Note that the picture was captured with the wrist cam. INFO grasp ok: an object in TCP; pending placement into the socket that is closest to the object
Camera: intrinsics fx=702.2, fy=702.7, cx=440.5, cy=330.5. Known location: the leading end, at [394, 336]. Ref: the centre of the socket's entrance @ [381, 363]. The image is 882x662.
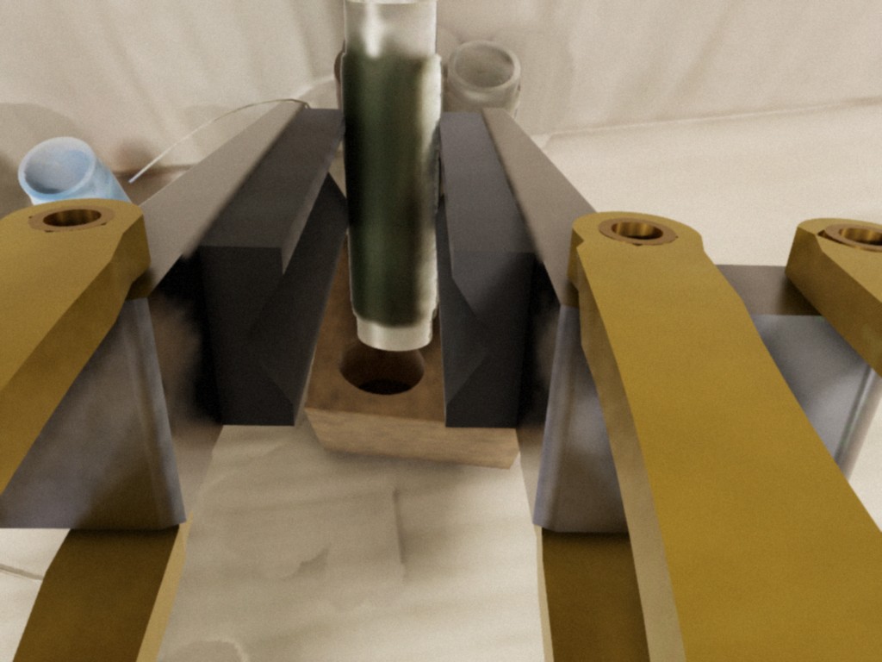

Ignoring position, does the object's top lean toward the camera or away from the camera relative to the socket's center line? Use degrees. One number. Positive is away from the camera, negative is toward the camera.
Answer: +36
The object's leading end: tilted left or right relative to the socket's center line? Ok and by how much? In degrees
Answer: left, 4°
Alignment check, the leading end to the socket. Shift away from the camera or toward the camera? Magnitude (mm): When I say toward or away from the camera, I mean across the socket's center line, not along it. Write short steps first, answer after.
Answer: Leading end at [394, 336], socket at [381, 363]
Gap along the axis ≈ 4.2 mm
Pushed straight in, it lands at [395, 343]
Its miss has a component of 17.6 px away from the camera
Scale that way ≈ 4.45 px/mm
Offset = 17.6 / 4.45 = 4.0 mm
Answer: toward, 4.0 mm
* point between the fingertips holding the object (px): [392, 169]
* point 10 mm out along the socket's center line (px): [378, 344]
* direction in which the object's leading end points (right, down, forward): [-0.02, 0.86, 0.51]
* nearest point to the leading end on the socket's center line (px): [380, 355]
